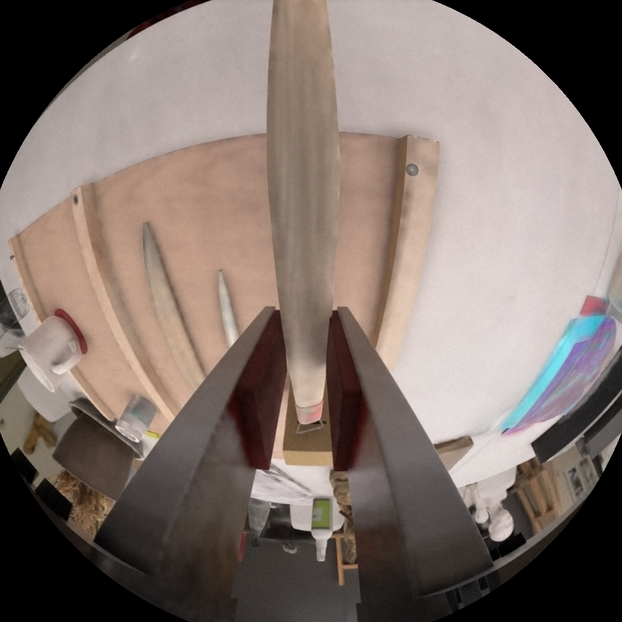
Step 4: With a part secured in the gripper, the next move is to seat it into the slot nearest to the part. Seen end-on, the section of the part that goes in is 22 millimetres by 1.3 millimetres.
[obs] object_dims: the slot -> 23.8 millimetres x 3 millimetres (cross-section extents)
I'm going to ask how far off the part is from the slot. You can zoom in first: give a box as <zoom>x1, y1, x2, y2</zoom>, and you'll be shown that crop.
<zoom>250, 330, 370, 450</zoom>
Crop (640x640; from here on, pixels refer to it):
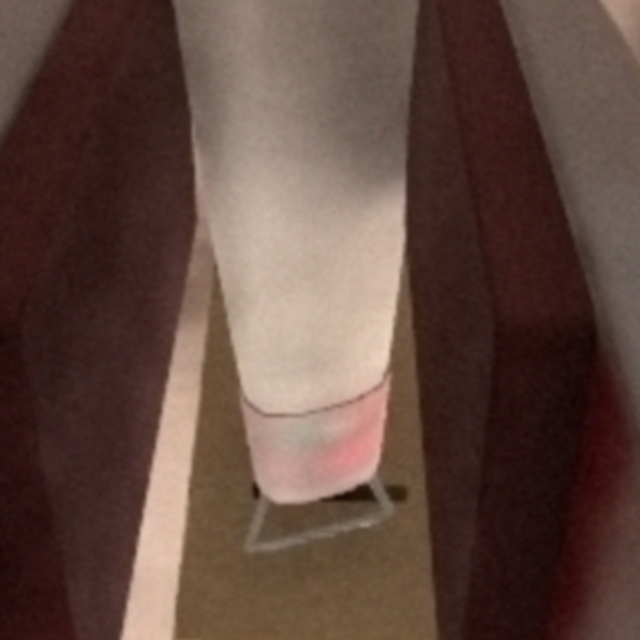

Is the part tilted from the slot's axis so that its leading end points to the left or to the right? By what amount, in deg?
0 degrees

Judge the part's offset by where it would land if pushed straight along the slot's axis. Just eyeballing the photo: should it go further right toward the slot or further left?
It should go further right.

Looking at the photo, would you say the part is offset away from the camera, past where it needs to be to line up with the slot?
No

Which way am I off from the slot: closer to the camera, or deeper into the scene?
Closer to the camera.

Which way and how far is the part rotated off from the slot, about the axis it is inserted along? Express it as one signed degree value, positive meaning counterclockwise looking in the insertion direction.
+17°

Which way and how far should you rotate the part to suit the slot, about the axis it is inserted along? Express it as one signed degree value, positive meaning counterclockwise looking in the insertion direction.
-17°

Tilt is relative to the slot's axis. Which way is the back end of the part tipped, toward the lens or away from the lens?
Toward the lens
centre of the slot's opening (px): (329, 493)
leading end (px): (319, 534)
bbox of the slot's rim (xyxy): [248, 481, 409, 502]
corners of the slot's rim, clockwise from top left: (249, 481), (408, 485), (409, 502), (248, 498)
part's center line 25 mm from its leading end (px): (318, 487)
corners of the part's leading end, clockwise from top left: (249, 547), (386, 512), (389, 519), (251, 555)
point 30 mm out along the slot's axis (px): (331, 382)
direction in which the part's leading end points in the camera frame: [0.00, 0.69, 0.72]
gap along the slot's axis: 3 mm
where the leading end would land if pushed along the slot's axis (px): (319, 542)
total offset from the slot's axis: 9 mm
